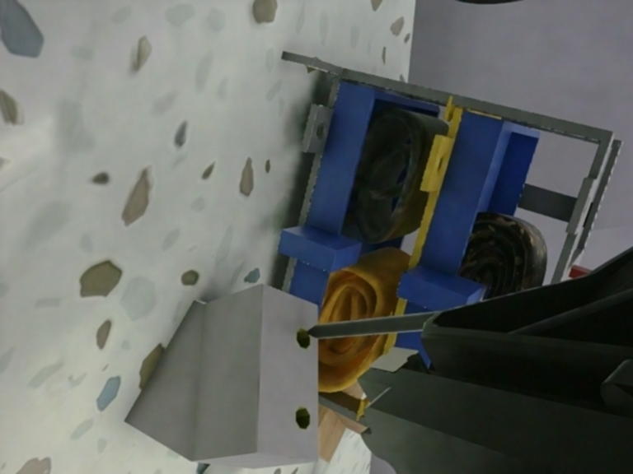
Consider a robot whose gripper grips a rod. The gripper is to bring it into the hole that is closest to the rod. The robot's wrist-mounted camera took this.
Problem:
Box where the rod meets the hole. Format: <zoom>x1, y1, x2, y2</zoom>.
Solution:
<zoom>270, 300, 380, 410</zoom>
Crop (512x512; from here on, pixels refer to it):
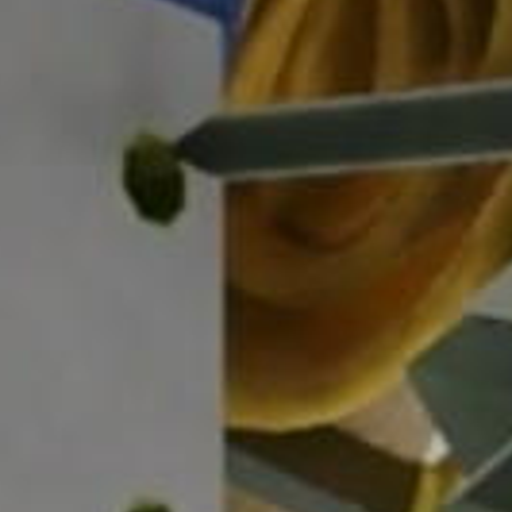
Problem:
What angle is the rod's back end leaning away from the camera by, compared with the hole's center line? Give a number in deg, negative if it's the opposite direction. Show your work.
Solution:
Leading end at x=179, y=149
30 mm back along its center line: x=371, y=132
If it were straight, that would be at x=423, y=82
The difference has a component of 51.8 px nearer to the camera
At about 6.41 px/mm, that's 51.8 / 6.41 = 8.1 mm
Its back end leans asin(8.1 / 30) = 16° that way, so its leading end points further from the camera
Answer: -16
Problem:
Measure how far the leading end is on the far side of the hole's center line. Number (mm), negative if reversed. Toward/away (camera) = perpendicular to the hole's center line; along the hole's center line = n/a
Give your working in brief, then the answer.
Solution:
Leading end at x=179, y=149, hole at x=154, y=178
Gap along the axis ≈ 3.7 mm
Pushed straight in, it lands at x=151, y=157
Its miss has a component of 2.0 px further from the camera
Scale that way ≈ 6.59 px/mm
Offset = 2.0 / 6.59 = 0.3 mm
Answer: 0.3
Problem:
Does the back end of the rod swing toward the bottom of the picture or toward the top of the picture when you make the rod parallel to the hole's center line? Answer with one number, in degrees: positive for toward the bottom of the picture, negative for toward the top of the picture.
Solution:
-6
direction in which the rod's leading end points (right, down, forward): [-0.58, 0.17, 0.79]
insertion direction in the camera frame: [-0.75, 0.30, 0.59]
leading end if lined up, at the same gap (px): x=182, y=171
